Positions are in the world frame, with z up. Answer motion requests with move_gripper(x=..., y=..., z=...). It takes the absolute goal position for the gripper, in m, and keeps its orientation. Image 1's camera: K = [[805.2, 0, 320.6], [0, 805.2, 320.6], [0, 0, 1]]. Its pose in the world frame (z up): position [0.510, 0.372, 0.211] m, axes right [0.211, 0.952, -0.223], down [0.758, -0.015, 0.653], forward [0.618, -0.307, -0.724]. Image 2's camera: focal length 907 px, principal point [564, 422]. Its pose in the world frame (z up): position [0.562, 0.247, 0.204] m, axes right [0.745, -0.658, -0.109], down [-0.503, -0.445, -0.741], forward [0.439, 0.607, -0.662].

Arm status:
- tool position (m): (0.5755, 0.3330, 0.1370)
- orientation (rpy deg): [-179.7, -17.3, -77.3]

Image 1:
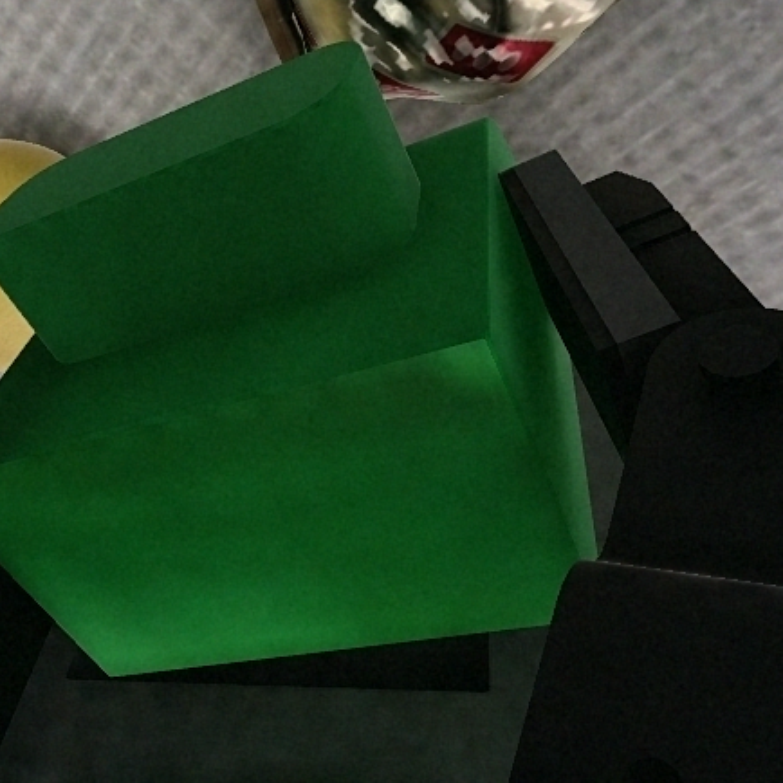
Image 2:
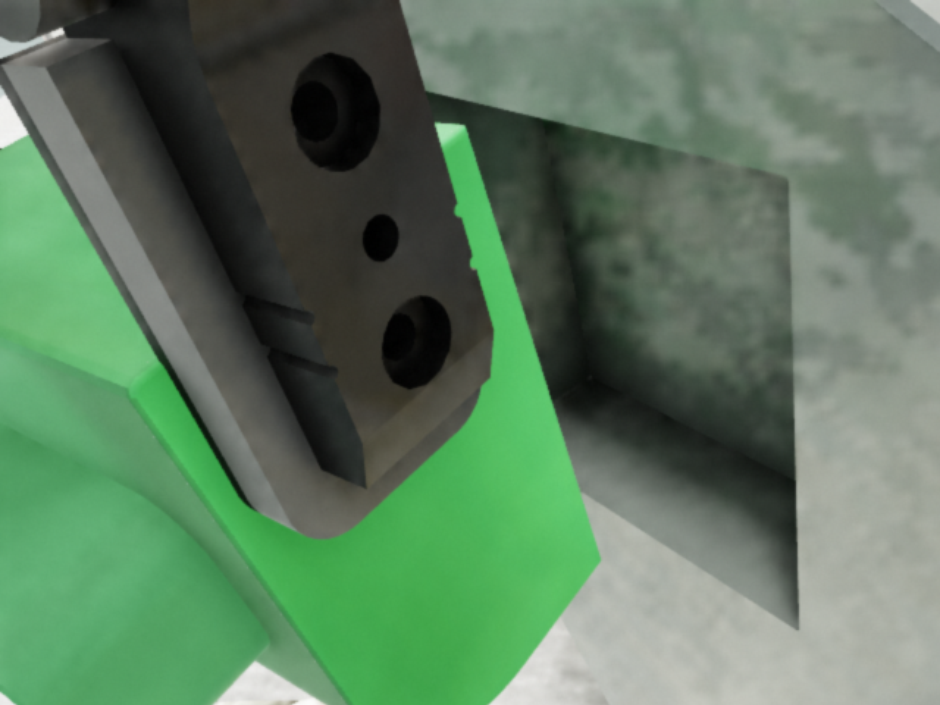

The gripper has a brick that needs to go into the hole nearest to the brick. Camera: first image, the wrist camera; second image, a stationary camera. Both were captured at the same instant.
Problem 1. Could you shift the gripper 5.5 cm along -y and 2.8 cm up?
move_gripper(x=0.5755, y=0.2780, z=0.1650)
